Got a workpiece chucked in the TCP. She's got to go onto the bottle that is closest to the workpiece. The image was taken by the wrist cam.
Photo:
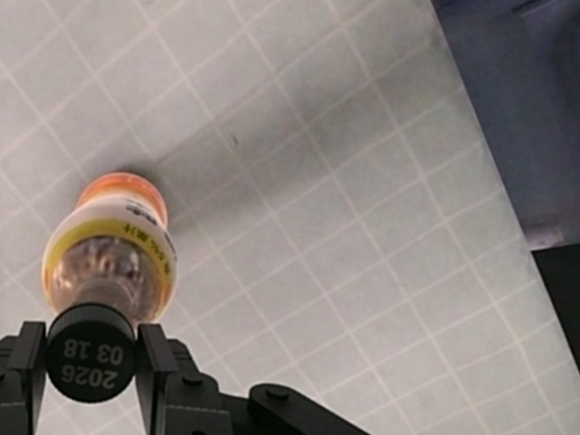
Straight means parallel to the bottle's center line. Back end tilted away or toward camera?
toward
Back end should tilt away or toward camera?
away
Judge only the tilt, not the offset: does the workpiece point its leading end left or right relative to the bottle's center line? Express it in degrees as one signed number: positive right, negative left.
-5
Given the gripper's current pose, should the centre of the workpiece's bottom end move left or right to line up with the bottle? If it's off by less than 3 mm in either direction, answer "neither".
neither
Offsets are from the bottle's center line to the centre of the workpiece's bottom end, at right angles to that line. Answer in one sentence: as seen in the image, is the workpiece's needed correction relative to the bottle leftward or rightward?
Its needed correction is rightward.
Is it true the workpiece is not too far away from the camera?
Yes
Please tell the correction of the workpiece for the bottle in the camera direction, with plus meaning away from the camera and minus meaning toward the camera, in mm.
+2 mm
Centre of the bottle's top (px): (99, 323)
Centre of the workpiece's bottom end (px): (91, 343)
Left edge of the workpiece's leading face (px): (46, 335)
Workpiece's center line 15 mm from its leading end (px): (91, 362)
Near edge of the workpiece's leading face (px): (99, 301)
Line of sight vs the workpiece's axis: 23 degrees
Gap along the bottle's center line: 22 mm
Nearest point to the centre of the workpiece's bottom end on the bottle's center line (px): (93, 348)
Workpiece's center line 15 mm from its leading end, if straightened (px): (86, 364)
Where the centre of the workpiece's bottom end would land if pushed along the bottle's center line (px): (96, 318)
